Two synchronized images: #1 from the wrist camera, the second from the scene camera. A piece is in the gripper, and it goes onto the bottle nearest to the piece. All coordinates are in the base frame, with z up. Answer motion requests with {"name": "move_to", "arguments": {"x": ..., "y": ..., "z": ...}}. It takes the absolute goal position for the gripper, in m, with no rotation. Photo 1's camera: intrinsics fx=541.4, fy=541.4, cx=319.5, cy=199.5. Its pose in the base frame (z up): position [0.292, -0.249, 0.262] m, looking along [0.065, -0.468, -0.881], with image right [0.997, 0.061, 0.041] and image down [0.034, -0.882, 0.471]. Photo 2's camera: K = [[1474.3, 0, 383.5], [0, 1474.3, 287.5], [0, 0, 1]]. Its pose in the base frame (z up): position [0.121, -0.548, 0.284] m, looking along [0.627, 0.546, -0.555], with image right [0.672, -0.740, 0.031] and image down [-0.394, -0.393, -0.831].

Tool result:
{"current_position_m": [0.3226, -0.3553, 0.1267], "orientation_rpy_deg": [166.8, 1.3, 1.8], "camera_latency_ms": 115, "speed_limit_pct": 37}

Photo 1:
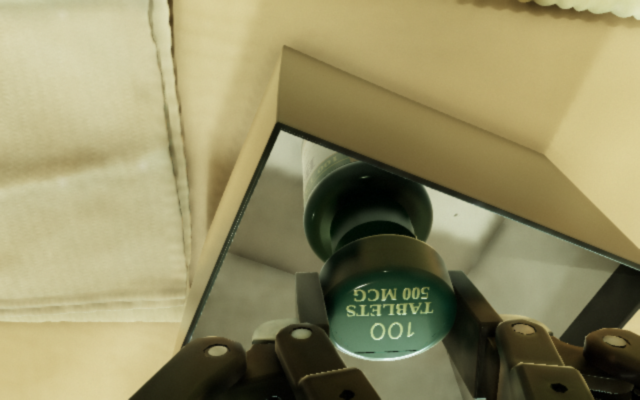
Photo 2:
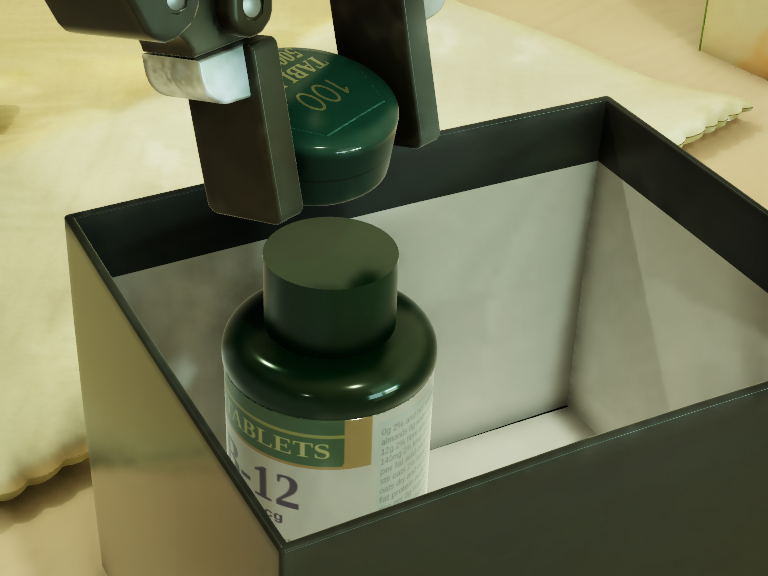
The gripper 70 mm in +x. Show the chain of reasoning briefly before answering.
Now at [0.3226, -0.3553, 0.1267]
Move by [0.0700, 0.0000, 0.0000]
x: 0.3226 + 0.0700 = 0.3926
y: -0.3553 + 0.0000 = -0.3553
z: 0.1267 + 0.0000 = 0.1267
Answer: {"name": "move_to", "arguments": {"x": 0.3926, "y": -0.3553, "z": 0.1267}}
